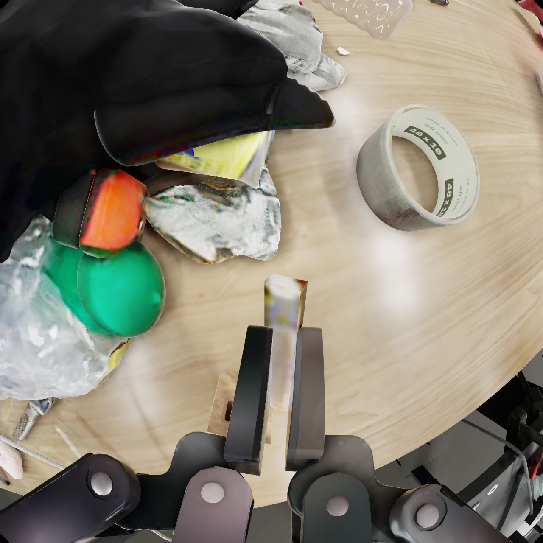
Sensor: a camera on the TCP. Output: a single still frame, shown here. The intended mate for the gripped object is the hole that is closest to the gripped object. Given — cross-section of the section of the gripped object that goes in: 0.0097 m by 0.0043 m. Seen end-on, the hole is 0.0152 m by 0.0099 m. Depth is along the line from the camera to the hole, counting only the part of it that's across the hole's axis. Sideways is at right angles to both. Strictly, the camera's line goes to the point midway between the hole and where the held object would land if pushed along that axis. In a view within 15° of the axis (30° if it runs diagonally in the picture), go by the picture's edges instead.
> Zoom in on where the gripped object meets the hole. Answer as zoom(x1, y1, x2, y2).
zoom(190, 300, 360, 470)
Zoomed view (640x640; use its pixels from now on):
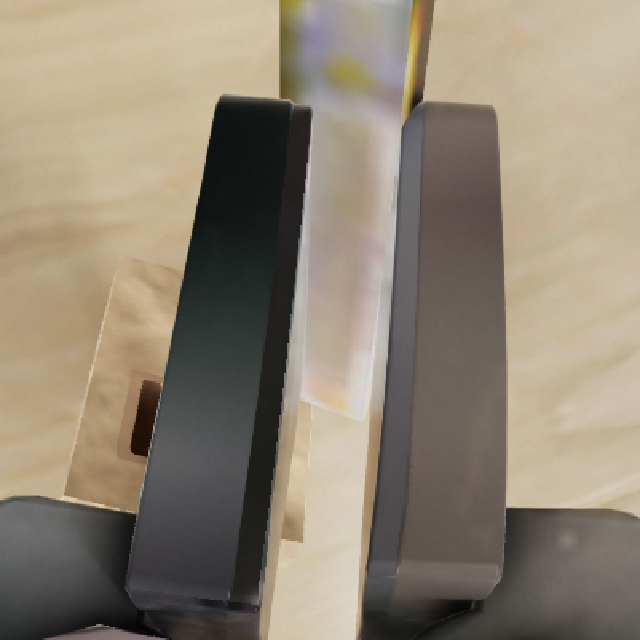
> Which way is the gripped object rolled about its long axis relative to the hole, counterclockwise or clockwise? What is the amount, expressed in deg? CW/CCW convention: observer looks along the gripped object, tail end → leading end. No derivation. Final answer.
Clockwise, 23°
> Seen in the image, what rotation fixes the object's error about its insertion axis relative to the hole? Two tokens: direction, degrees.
anticlockwise 23
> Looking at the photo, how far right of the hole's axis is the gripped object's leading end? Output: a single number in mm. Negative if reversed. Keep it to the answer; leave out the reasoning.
+10.1
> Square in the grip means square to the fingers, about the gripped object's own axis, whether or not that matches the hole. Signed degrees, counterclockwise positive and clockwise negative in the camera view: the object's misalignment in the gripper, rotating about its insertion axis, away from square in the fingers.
-22°
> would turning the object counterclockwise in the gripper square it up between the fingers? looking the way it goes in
yes
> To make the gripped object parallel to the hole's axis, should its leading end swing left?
Yes
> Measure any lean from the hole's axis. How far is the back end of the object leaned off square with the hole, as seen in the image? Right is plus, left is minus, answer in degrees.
-14°
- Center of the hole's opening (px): (203, 430)
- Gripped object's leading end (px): (329, 394)
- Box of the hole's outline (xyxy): [128, 379, 273, 481]
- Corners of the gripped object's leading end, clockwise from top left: (298, 362), (379, 395), (362, 428), (279, 393)
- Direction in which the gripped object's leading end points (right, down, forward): [-0.01, 0.86, 0.52]
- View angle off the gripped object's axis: 30°
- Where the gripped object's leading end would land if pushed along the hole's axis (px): (296, 448)
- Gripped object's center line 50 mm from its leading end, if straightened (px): (532, 37)
